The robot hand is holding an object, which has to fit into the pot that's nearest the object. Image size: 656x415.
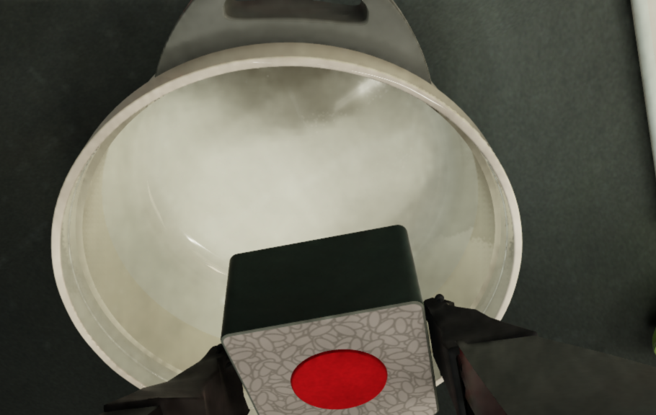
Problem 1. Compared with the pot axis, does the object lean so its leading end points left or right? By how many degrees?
0 degrees
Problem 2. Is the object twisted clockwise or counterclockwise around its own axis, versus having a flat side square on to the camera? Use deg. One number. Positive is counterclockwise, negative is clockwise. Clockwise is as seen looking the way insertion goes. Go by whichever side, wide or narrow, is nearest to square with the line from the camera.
8
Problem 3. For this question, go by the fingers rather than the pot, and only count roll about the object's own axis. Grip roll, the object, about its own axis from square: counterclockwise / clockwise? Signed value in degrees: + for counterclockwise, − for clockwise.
-1
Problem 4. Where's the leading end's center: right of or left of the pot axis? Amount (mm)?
9 mm right
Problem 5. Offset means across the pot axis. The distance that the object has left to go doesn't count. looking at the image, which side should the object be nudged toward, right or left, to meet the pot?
left
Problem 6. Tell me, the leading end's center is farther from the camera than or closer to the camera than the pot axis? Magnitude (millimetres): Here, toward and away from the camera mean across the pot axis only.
9 mm closer
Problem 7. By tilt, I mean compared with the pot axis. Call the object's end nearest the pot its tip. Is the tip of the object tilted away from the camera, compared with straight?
No
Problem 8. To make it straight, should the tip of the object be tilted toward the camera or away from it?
The tip should be tilted 7° away from the camera.
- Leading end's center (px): (333, 295)
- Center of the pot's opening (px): (295, 281)
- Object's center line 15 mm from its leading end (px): (337, 350)
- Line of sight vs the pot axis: 39 degrees
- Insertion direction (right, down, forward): [-0.08, -0.54, 0.84]
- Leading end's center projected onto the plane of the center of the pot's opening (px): (329, 251)
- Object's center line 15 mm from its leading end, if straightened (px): (336, 344)
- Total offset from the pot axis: 13 mm
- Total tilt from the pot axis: 7 degrees
